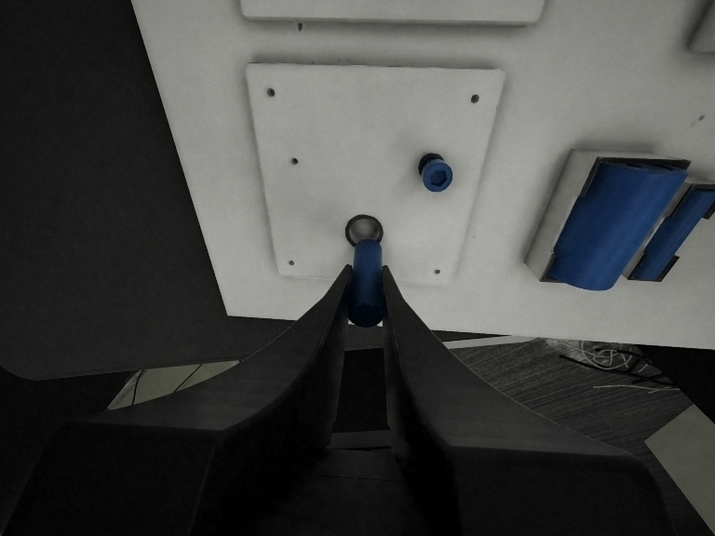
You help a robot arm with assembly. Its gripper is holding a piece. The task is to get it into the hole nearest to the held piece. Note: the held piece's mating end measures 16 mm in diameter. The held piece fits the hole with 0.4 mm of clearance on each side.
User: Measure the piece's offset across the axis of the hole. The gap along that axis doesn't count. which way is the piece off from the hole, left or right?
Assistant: right

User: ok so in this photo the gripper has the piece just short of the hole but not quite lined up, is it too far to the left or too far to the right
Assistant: too far to the right

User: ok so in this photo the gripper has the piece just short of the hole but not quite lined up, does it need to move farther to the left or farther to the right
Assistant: farther to the left

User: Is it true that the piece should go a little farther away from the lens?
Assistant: No

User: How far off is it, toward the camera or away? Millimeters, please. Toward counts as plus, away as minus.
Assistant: -9 mm

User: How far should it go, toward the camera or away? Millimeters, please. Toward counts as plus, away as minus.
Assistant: +9 mm

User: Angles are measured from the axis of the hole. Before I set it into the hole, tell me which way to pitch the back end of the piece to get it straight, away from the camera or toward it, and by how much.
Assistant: Toward the camera by 6°

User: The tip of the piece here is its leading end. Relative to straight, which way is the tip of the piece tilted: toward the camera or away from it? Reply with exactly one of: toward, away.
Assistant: toward
